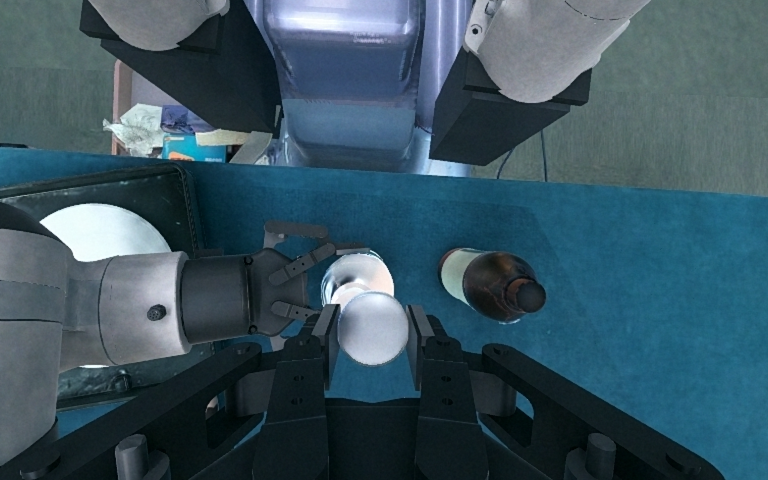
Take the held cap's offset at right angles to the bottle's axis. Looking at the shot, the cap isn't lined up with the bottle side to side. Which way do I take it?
Left
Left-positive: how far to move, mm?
12.7 mm
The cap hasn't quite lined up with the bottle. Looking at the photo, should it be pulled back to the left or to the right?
It should be pulled back to the left.
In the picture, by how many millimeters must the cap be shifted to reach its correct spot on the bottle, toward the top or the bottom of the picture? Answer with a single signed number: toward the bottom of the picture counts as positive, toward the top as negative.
+4.4 mm
